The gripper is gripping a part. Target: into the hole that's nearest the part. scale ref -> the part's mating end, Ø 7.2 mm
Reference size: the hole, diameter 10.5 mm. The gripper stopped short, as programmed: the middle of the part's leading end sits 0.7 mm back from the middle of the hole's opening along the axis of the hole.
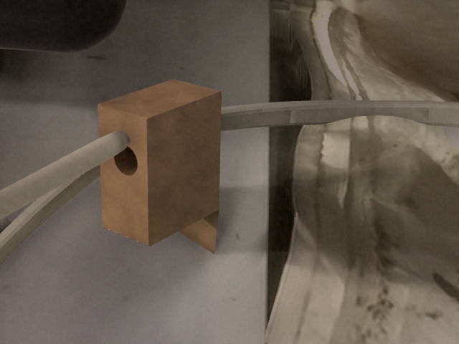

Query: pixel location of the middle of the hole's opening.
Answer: [125, 160]
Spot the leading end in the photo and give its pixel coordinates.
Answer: [126, 136]
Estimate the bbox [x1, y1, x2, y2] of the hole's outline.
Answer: [113, 144, 137, 175]
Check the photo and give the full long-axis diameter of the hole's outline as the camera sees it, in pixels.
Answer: 32
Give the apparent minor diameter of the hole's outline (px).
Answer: 22
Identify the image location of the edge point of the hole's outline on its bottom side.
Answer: [131, 175]
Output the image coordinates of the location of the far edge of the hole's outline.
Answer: [115, 164]
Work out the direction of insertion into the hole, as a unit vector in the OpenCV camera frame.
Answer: [0.60, -0.30, 0.74]
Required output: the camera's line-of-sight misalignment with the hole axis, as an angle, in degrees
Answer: 48
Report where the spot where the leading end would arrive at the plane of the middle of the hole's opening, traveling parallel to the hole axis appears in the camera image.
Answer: [128, 135]
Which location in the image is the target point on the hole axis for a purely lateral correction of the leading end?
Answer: [124, 160]
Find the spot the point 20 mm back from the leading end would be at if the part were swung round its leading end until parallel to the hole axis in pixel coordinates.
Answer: [80, 154]
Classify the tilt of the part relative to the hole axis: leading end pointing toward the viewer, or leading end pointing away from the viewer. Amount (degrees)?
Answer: 7° toward
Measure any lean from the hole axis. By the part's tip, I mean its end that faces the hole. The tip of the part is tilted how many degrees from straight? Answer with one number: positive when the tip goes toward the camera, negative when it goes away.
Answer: +7°
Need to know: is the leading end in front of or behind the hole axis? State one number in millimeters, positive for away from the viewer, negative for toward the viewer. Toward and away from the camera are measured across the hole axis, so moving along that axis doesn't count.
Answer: -5.5
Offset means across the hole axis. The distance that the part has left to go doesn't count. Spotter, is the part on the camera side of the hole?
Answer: Yes
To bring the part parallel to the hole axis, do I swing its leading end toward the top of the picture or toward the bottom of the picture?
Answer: Down
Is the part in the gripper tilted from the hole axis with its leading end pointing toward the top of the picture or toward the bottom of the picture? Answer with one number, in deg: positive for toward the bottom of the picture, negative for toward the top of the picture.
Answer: -6
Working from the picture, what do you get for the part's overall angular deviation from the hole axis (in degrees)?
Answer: 9
